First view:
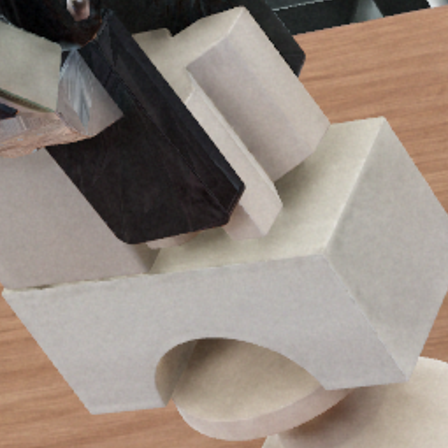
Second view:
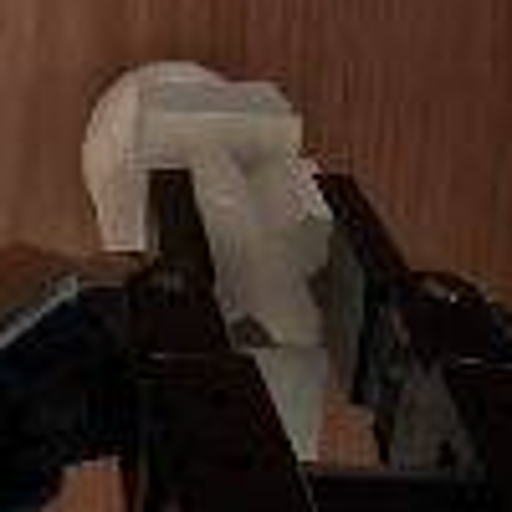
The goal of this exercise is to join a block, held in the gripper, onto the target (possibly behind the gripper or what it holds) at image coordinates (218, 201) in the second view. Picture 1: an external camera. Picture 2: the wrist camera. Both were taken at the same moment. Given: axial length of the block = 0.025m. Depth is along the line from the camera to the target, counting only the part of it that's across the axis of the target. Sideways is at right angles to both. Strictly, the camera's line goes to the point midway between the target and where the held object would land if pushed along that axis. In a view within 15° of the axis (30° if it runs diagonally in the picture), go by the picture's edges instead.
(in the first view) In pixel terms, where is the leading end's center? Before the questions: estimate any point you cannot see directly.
(240, 186)
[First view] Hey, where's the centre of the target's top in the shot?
(260, 195)
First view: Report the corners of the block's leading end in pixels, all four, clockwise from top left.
(216, 137), (333, 122), (266, 238), (148, 250)
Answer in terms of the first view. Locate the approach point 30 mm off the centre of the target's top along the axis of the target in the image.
(164, 52)
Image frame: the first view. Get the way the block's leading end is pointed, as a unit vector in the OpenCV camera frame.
[0.52, 0.69, 0.51]
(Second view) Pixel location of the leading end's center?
(237, 210)
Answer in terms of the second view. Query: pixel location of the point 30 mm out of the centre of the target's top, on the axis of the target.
(241, 268)
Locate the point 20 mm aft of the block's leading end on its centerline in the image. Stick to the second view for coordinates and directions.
(254, 262)
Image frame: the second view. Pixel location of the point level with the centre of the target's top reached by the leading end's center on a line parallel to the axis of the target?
(234, 201)
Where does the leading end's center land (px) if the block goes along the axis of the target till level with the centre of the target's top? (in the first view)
(255, 208)
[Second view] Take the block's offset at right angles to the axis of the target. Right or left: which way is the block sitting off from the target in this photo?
right
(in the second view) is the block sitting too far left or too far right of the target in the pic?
too far right
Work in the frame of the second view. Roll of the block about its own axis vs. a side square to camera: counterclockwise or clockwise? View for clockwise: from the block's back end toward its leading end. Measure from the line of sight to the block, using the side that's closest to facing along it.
Clockwise
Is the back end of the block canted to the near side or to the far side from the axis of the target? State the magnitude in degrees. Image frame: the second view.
Far side, 3.8°
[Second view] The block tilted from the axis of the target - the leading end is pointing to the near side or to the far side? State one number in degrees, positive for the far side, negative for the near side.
-3.8
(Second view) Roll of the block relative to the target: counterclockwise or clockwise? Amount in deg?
Clockwise, 6.5°
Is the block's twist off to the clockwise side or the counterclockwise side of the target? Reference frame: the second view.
clockwise
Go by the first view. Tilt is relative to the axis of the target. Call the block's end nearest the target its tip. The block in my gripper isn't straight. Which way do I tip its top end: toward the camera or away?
Toward the camera.
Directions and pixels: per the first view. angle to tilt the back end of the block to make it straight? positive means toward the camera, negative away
+2.5°
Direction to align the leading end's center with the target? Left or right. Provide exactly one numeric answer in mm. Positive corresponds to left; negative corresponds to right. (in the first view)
-1.7
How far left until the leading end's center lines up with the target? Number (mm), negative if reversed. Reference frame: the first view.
-1.7
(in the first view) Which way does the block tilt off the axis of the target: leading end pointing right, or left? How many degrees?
Right, 3.2°
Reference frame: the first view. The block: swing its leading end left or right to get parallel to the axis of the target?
Left
